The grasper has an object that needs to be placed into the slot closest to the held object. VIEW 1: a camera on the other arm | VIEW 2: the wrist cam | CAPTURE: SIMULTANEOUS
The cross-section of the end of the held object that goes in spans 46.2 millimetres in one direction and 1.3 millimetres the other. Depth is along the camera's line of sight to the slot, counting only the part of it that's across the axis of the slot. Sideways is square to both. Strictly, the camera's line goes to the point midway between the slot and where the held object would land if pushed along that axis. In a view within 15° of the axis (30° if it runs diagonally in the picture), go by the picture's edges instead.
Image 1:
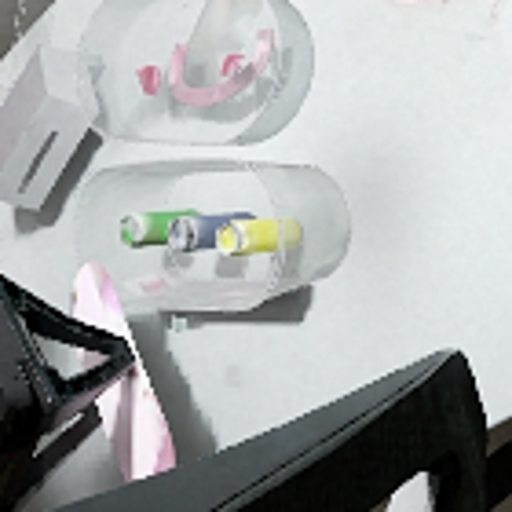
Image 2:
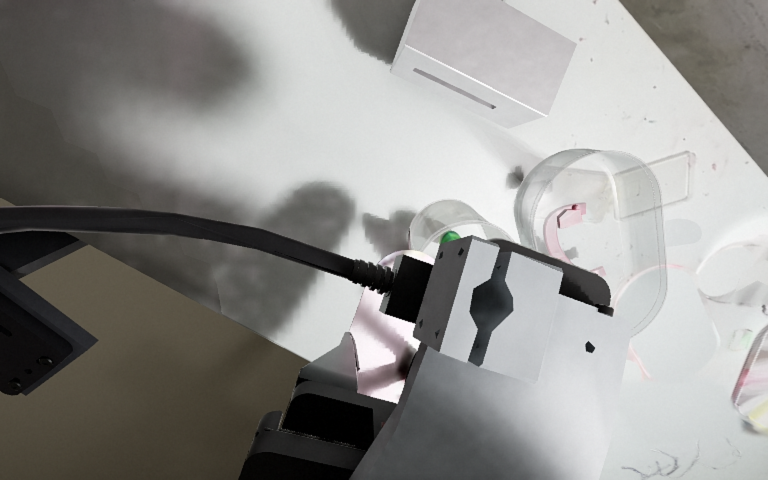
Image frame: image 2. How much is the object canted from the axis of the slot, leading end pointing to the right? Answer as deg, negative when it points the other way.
-1
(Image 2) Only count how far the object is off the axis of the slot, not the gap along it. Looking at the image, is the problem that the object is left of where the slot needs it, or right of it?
It's right of it.
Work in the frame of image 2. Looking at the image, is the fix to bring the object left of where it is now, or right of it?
The fix is to bring it left.
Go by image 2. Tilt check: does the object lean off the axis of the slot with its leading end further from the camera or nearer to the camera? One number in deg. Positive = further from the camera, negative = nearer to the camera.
1
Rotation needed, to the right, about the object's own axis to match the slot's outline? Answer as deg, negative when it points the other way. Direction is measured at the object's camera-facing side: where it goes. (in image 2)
1
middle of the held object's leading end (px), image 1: (79, 272)
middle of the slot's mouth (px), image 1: (36, 162)
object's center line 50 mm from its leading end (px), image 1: (105, 353)
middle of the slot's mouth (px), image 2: (455, 89)
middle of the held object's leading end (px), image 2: (421, 251)
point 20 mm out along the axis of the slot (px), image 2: (442, 123)
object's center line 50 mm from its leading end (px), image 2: (391, 331)
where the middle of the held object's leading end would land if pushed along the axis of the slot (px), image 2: (480, 99)
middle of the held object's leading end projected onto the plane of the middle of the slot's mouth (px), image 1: (44, 143)
